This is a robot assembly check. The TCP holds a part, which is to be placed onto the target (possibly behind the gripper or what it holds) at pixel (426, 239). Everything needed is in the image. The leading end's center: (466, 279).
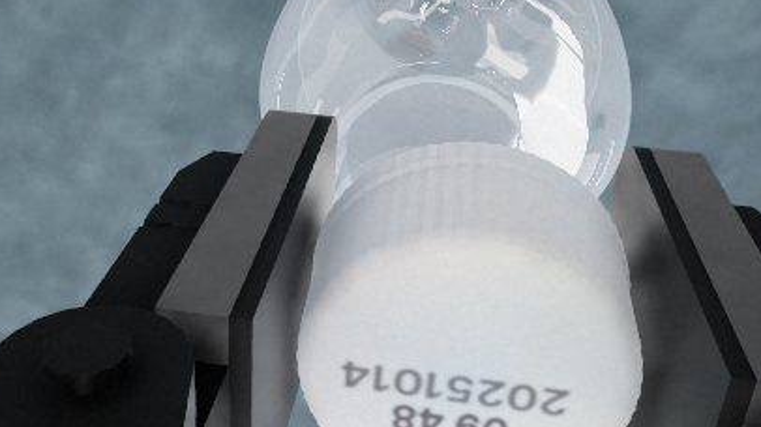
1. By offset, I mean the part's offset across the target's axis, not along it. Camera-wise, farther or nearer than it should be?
Nearer
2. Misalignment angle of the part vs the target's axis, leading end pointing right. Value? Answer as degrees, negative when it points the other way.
0
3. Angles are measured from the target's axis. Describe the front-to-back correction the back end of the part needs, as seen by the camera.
Leaning toward the camera
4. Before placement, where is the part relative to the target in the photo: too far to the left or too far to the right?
It's too far to the right.
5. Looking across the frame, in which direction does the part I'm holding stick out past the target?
To the right.
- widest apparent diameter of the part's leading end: 313 px
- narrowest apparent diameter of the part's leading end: 256 px
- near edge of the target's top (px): (432, 144)
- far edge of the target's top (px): (422, 324)
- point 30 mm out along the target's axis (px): (408, 413)
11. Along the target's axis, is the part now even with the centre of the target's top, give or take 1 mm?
no
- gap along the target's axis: 17.3 mm
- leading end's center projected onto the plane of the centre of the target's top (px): (468, 196)
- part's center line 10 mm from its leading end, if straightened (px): (465, 342)
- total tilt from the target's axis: 2°
